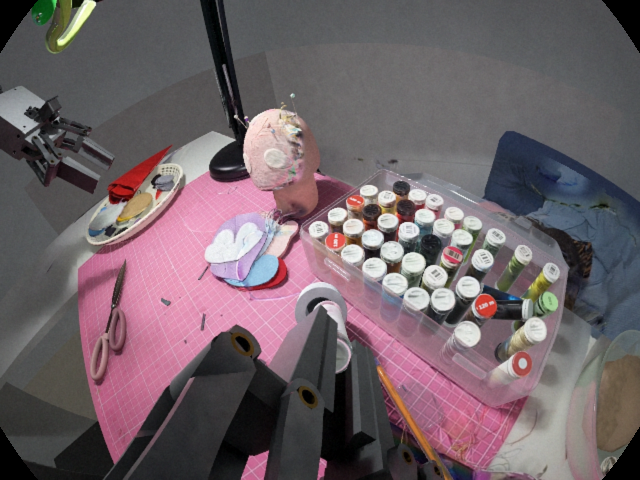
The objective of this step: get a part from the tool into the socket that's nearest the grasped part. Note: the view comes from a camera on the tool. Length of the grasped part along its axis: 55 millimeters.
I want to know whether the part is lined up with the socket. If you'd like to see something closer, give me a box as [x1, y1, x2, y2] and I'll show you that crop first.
[280, 250, 380, 350]
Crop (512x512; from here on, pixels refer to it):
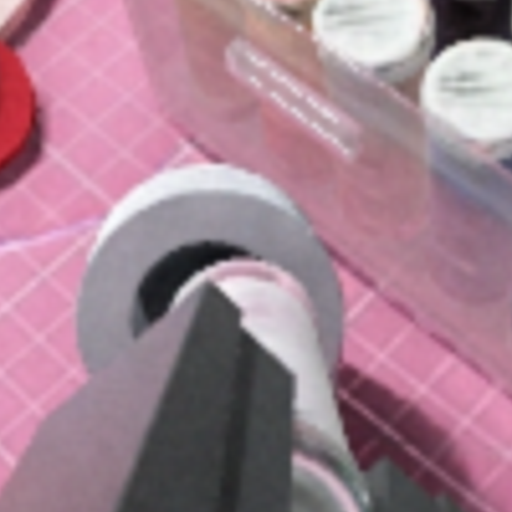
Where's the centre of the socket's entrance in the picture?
[210, 322]
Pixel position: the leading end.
[242, 333]
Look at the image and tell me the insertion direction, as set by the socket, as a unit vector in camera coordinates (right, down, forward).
[-0.01, 0.05, 1.00]
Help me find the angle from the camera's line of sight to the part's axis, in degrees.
18.6
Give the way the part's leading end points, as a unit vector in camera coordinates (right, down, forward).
[-0.02, -0.03, 1.00]
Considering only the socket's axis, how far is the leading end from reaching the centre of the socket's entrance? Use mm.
Hard to tell when looking along the axis: about 0 to 14 mm. A side view would help.
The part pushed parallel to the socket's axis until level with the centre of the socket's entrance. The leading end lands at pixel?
[239, 318]
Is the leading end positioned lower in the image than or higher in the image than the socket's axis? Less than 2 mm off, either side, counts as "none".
none
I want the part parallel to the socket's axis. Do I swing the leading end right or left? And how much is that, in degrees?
Can't tell exactly from this view: somewhere between 26.0° left and 9.0° right. I'd look again from closer, or from another side.
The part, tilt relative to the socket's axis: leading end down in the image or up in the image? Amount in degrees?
Unclear from this view: somewhere between 25.0° up and 9.0° down. I'd look again from closer, or from another side.
